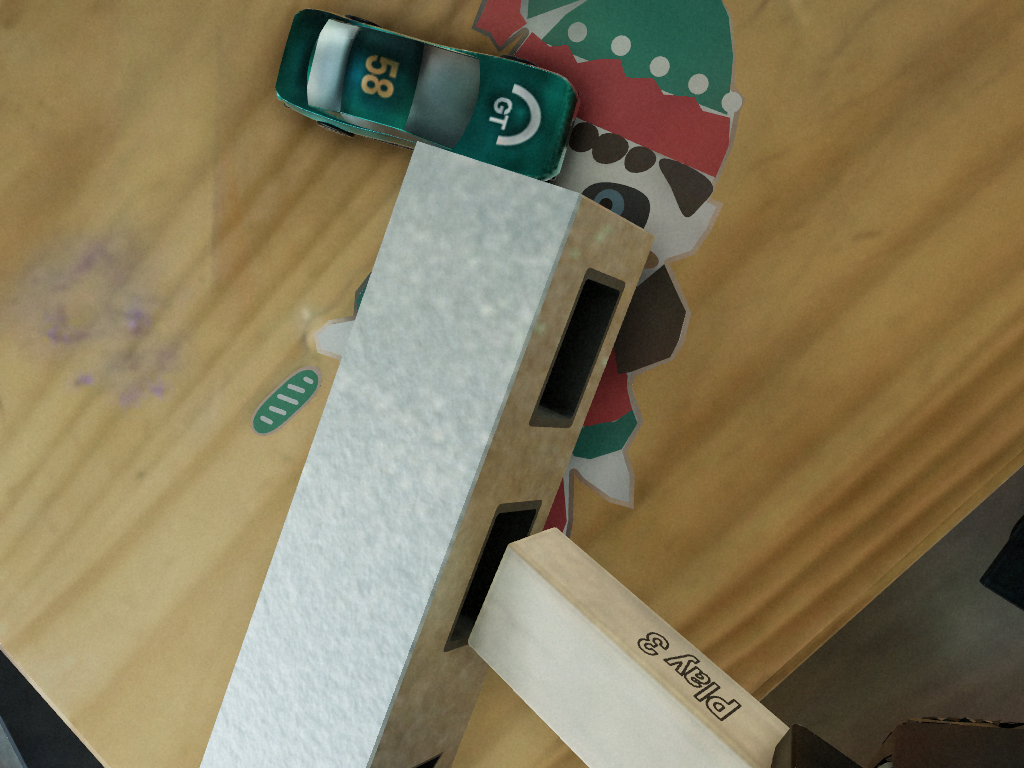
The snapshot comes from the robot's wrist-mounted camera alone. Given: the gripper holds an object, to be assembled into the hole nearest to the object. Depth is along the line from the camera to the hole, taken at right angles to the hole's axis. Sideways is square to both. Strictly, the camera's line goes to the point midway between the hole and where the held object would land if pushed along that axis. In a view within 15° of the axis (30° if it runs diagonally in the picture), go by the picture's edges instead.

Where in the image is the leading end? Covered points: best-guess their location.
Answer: [510, 583]
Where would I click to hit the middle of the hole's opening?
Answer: [494, 573]
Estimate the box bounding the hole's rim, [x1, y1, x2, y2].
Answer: [448, 508, 537, 642]
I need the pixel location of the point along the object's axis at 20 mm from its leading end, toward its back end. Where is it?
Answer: [586, 654]
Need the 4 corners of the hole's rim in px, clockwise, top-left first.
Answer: [497, 513], [537, 508], [491, 629], [448, 642]
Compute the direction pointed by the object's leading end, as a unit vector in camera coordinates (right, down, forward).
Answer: [-0.67, -0.52, 0.52]
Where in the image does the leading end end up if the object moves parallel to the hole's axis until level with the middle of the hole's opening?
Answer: [488, 571]
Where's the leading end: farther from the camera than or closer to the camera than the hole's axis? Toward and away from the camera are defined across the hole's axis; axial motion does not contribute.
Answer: Closer
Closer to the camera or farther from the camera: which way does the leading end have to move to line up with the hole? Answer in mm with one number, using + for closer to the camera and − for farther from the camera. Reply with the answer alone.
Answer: -2.8
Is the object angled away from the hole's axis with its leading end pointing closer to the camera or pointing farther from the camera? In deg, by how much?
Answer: 2° farther
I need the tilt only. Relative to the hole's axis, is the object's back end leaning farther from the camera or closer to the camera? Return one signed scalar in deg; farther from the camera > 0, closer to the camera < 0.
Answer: -2
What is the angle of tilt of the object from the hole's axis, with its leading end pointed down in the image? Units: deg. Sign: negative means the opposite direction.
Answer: -12
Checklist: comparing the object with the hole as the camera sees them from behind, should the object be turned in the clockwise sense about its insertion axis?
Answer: Yes
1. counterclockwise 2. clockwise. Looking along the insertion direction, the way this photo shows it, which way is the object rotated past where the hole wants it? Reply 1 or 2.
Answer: 1
